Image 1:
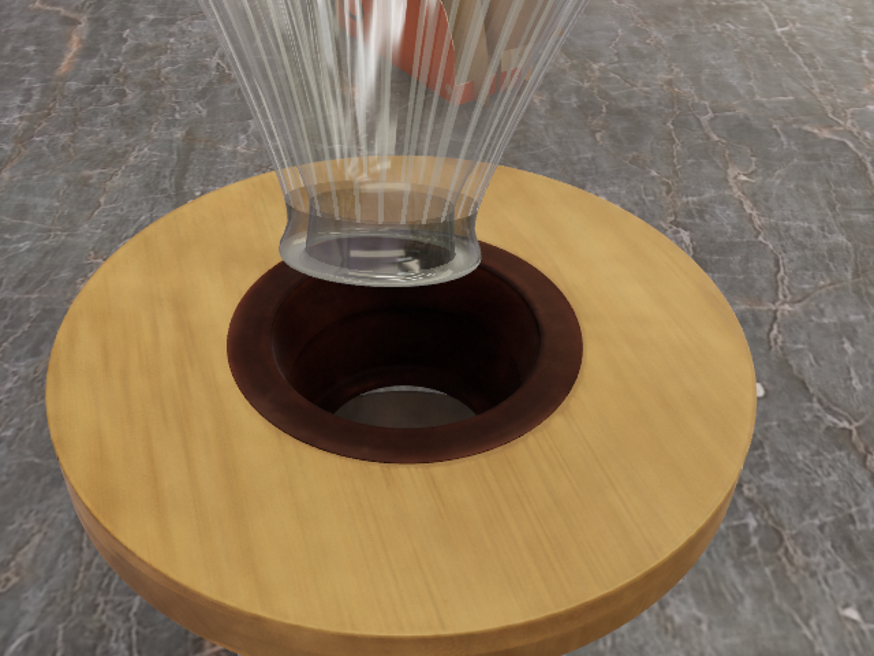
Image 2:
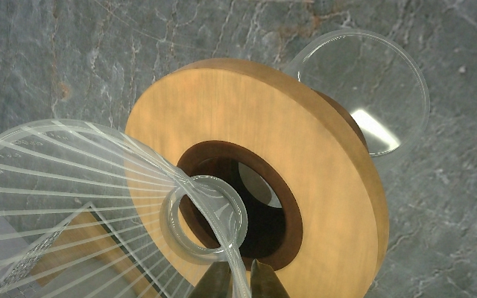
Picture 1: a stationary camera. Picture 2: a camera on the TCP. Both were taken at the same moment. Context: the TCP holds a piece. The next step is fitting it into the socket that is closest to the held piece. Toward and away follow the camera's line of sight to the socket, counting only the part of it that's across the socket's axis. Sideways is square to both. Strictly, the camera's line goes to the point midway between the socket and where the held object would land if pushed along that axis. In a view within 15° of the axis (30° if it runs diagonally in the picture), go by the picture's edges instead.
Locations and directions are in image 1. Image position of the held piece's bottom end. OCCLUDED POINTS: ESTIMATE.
[380, 258]
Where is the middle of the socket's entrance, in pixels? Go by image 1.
[405, 329]
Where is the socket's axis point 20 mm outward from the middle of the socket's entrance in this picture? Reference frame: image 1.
[407, 235]
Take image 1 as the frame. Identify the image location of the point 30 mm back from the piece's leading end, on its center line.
[386, 74]
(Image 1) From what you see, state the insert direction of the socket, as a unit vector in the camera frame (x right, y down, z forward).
[-0.03, 0.76, 0.65]
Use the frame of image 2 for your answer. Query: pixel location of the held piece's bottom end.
[208, 216]
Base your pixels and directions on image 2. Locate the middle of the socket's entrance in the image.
[234, 209]
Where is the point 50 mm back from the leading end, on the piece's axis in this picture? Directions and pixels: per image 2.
[138, 264]
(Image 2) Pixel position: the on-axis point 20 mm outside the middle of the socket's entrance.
[205, 236]
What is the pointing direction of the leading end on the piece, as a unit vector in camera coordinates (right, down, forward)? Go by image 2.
[0.37, -0.18, 0.91]
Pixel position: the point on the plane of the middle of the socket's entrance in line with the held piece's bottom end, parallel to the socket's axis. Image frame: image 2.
[227, 199]
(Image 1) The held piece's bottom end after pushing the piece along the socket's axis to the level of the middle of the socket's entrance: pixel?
[381, 320]
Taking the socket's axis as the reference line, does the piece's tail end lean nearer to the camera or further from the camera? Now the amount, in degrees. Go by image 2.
nearer, 20°
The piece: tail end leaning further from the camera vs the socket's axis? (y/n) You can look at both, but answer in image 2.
no
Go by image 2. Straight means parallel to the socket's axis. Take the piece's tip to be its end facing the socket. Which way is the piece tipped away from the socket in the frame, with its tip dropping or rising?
dropping
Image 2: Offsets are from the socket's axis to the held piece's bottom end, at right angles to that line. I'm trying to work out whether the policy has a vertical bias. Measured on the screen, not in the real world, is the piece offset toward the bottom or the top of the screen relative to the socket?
Top
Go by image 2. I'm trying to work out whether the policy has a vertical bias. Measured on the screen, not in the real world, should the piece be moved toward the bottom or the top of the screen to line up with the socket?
Bottom
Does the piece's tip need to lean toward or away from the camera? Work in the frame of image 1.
It needs to lean away from the camera.
